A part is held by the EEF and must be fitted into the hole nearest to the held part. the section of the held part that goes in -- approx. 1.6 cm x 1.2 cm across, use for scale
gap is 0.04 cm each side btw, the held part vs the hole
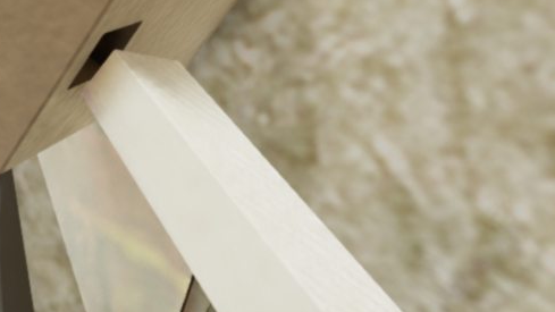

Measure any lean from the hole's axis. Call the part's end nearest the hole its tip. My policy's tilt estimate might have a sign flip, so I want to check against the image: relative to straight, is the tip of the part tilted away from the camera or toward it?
The tip is tilted away from the camera.
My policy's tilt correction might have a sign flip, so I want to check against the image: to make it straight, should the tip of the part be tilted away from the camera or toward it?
The tip should be tilted toward the camera.
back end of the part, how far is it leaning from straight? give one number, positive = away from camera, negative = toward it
-25°
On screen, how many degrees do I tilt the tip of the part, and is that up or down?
12°, down
